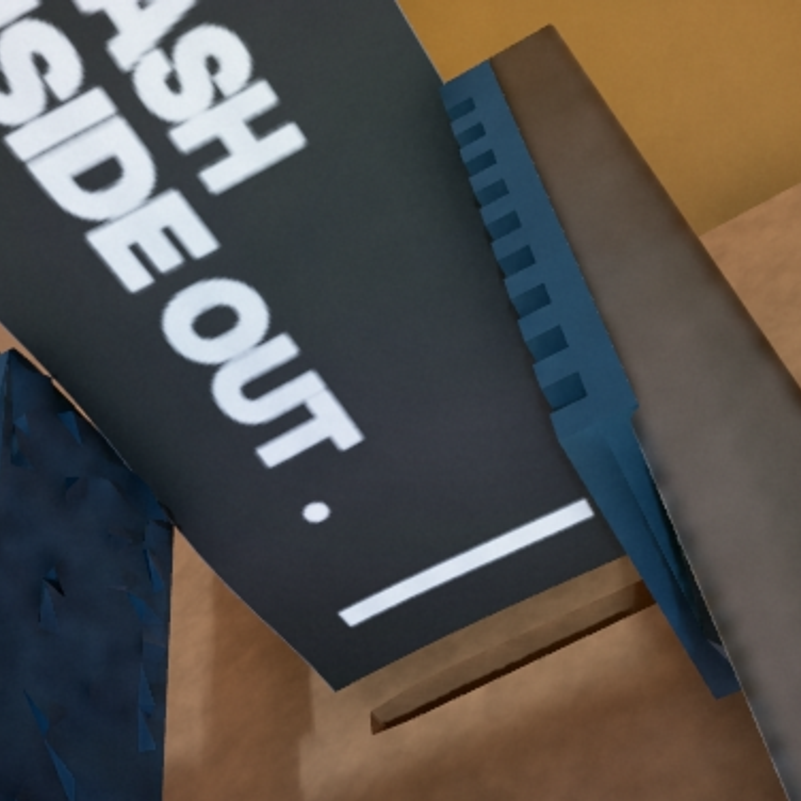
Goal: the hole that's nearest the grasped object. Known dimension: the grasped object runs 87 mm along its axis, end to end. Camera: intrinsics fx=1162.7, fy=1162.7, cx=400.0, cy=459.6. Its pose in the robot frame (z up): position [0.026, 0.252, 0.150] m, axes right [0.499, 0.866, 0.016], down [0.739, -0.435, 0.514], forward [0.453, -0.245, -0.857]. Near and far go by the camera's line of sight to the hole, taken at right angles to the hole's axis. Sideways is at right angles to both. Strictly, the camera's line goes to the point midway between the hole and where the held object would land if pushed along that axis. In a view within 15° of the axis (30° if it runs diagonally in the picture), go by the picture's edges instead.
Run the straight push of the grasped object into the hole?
Not yet. Move the grasped object 1.8 mm right and 1.2 mm away from the camera. Then slide it straight in.
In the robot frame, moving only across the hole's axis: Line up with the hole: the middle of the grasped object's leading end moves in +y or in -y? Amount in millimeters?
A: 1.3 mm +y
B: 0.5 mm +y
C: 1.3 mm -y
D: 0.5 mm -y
A
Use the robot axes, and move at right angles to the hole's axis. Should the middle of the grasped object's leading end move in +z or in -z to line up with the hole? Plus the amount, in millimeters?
-z, 1.7 mm
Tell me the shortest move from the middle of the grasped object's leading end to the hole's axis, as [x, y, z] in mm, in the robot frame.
[-0.3, 1.3, -1.7]
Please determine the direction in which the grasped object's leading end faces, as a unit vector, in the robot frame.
[0.99, -0.02, -0.16]
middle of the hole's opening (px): (545, 638)
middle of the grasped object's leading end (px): (504, 612)
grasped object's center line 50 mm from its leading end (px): (227, 233)
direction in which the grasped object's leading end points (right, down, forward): [0.47, 0.66, 0.59]
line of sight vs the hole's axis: 41 degrees
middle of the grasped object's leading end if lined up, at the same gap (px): (512, 595)
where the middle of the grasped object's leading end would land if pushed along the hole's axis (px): (538, 655)
